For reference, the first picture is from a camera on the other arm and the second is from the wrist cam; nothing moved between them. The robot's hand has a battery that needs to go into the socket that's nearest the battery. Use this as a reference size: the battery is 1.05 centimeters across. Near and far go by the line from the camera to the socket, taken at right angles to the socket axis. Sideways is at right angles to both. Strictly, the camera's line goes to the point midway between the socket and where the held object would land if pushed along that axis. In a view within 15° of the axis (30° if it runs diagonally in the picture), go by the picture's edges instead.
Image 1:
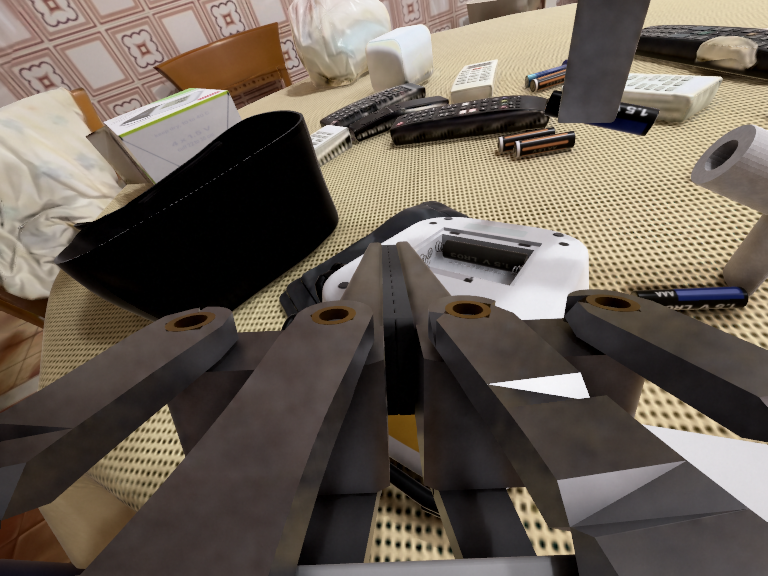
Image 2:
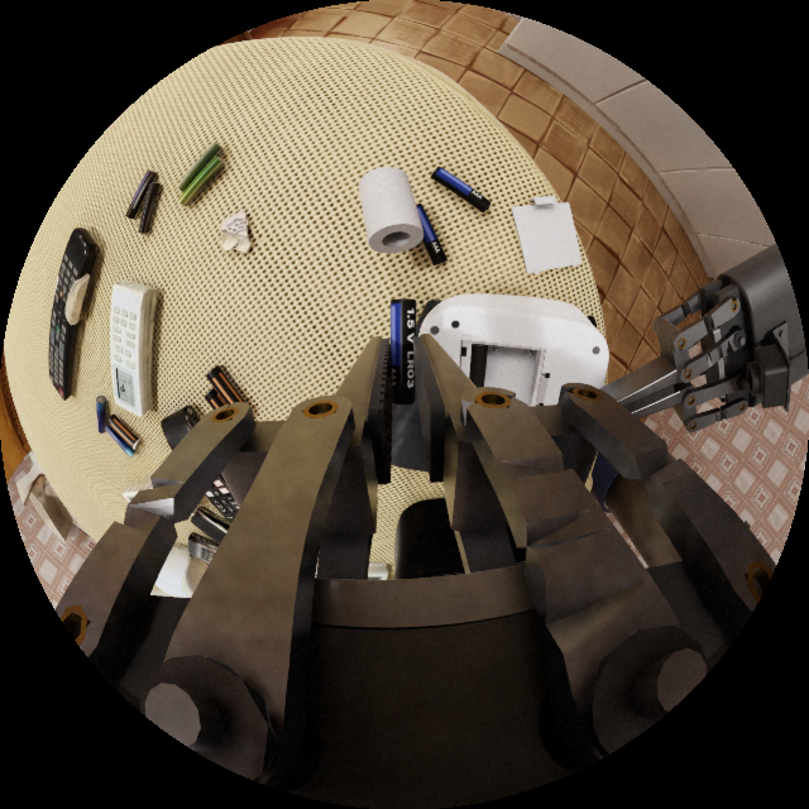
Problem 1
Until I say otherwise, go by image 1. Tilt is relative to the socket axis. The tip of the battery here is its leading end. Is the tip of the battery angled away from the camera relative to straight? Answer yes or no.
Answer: no
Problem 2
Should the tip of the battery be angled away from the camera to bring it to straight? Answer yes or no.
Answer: yes
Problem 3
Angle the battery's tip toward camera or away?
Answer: away
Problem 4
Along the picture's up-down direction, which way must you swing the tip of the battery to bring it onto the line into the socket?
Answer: Downward
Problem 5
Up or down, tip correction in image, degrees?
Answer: Down 10.6°
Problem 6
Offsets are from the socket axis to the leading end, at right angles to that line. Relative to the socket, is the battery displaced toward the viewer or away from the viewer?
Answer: Away from the viewer
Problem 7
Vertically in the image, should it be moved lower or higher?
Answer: Lower
